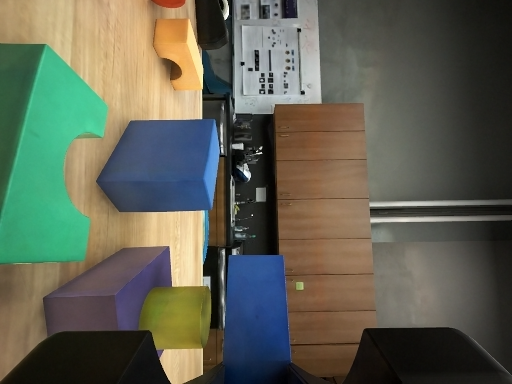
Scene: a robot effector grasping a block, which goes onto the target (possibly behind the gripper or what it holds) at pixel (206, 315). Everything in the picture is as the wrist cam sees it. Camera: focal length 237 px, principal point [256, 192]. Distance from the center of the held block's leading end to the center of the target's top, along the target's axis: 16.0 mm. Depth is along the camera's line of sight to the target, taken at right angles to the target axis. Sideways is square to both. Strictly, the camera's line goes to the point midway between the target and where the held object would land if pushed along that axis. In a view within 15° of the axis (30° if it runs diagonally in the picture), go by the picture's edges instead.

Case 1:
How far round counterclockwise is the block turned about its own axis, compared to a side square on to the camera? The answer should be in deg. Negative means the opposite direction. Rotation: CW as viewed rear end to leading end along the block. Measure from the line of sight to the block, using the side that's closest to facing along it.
-3
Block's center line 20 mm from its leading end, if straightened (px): [258, 322]

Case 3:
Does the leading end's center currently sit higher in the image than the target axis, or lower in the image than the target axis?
Lower

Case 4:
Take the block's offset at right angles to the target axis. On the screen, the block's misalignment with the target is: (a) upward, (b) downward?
(b) downward

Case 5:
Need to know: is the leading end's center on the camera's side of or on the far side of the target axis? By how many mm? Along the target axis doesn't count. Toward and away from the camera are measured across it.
Hard to tell from this view: somewhere between 1.0 mm to the far side and 16.0 mm to the far side. I'd look again from closer, or from another side.

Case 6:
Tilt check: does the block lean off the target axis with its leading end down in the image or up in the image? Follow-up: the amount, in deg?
1° up
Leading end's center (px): [230, 323]
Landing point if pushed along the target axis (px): [207, 324]
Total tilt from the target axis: 1°
